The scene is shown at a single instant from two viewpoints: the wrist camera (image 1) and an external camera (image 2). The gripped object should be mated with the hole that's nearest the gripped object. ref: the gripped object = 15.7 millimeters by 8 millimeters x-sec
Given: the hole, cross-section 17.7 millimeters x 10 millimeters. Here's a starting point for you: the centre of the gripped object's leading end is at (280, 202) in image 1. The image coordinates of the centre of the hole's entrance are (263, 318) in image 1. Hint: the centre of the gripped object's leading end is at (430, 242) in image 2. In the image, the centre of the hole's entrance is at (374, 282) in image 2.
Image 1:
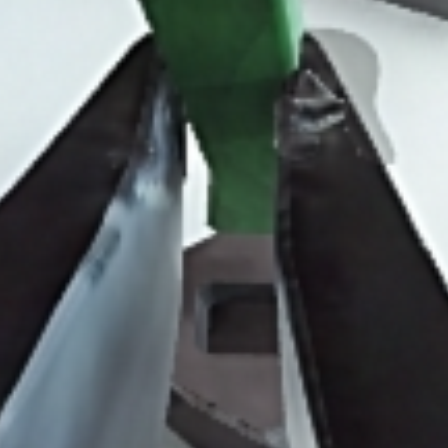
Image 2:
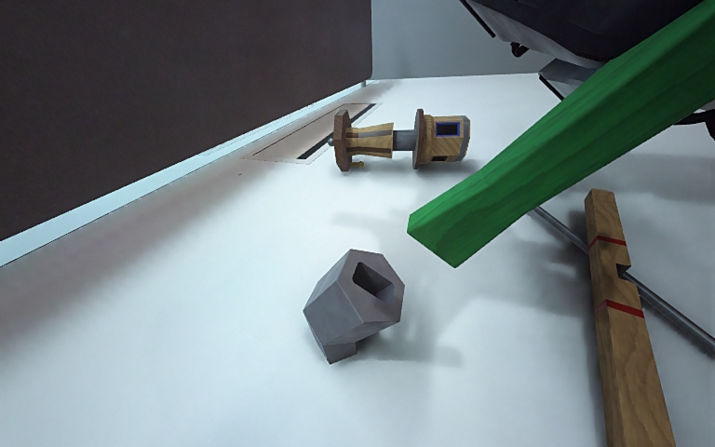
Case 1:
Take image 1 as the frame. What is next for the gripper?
Move the gripped object 4.1 mm to the left and 7.3 mm toward the bottom of the picture. Then push it straight in.

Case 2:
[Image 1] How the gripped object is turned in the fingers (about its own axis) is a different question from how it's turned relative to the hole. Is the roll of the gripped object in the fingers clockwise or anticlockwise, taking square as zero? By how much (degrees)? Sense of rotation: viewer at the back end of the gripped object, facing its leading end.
clockwise, 1°
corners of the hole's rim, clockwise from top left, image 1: (196, 281), (332, 283), (333, 355), (194, 353)
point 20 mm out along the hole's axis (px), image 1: (249, 287)
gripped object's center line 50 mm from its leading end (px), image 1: (232, 30)
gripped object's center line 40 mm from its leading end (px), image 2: (653, 82)
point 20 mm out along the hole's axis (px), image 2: (410, 257)
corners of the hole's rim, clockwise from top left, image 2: (358, 260), (395, 284), (391, 307), (351, 280)
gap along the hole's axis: 33.0 mm
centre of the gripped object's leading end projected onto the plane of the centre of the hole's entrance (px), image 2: (359, 292)
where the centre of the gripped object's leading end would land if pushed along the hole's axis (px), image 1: (298, 268)
